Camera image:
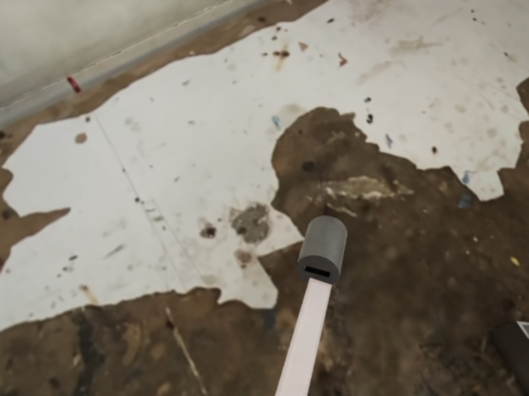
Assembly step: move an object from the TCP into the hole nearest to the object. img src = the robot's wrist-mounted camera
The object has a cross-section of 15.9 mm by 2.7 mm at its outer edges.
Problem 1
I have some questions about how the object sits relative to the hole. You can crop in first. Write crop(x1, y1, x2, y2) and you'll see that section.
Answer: crop(260, 210, 410, 360)
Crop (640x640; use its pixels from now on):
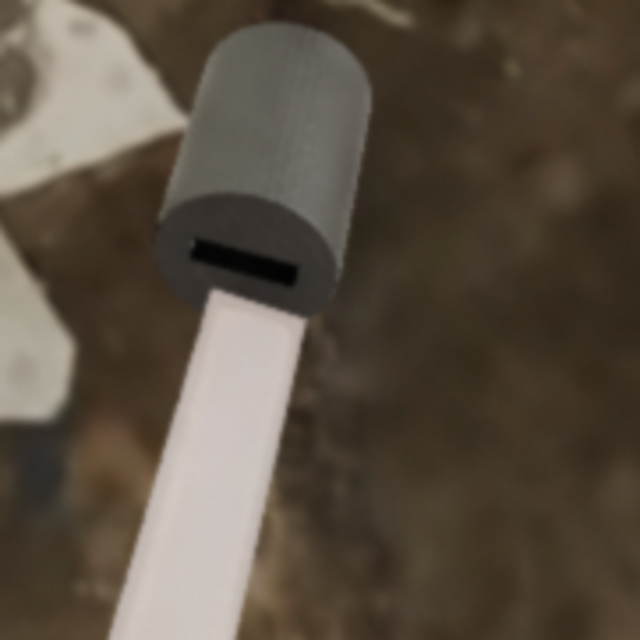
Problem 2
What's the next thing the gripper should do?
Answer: Swing the object's tail end 4° farther from the camera, pivoting on its leading end. Roll it 4° counterclockwise, as seen from its tail end. Move the object 4 mm left and 7 mm farther from the camera. Then guide it straight in.
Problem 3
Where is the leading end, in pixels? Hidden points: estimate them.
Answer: x=257, y=309
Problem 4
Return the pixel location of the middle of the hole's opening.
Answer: x=244, y=262
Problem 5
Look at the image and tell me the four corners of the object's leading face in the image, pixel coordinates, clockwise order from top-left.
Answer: x=212, y=287, x=306, y=319, x=301, y=331, x=208, y=299
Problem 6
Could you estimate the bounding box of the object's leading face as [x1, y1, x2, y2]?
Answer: [208, 287, 306, 331]
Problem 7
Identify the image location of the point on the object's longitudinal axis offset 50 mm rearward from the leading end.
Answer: x=195, y=545
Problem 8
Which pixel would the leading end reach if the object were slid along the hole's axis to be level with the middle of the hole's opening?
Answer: x=273, y=238
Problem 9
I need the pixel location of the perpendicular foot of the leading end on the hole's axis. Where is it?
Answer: x=226, y=333
